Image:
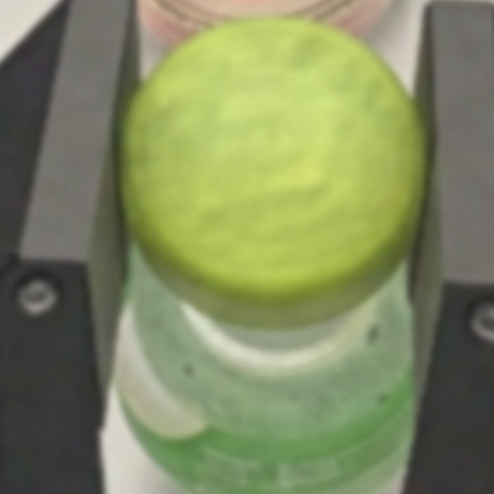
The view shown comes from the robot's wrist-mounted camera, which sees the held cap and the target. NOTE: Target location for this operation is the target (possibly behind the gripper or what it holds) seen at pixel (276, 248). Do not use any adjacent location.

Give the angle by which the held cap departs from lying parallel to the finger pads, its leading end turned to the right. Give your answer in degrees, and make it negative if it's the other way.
1
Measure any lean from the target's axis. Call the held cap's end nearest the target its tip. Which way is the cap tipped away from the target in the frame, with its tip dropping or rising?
dropping
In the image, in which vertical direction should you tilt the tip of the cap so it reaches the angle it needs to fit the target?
Up
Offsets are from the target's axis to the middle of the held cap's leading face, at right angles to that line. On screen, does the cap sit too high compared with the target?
No
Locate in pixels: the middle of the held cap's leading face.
(271, 187)
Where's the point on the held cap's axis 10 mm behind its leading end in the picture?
(270, 152)
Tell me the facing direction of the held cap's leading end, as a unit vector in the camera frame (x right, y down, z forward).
[0.11, 0.39, 0.91]
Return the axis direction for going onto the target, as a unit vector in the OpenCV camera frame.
[0.12, 0.31, 0.94]
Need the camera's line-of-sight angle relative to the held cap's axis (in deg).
20 degrees
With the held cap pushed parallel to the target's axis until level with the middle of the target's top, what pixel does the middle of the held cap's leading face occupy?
(279, 291)
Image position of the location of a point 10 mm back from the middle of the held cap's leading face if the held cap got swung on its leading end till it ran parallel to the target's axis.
(270, 160)
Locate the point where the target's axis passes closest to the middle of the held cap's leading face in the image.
(268, 131)
